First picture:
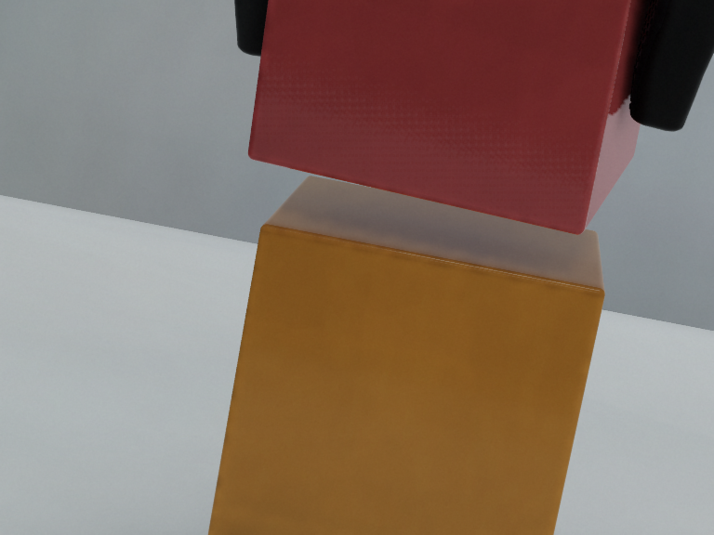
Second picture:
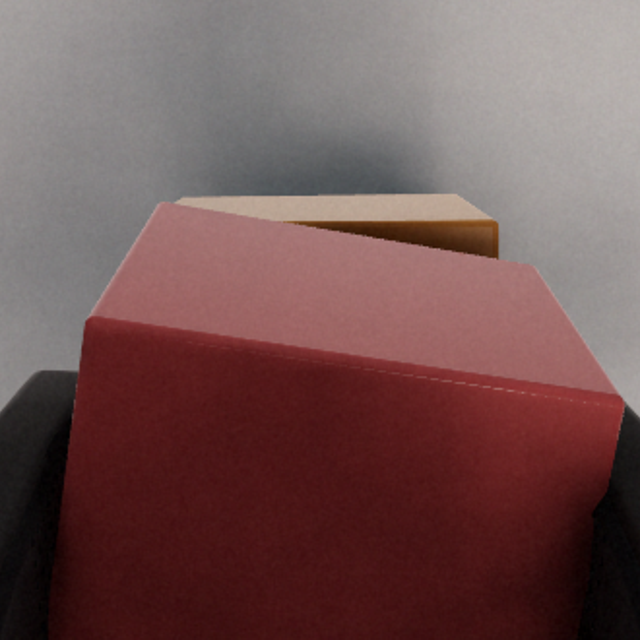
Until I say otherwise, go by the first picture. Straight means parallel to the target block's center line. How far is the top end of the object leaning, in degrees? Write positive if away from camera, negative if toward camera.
-7°
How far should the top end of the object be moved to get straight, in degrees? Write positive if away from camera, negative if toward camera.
+7°
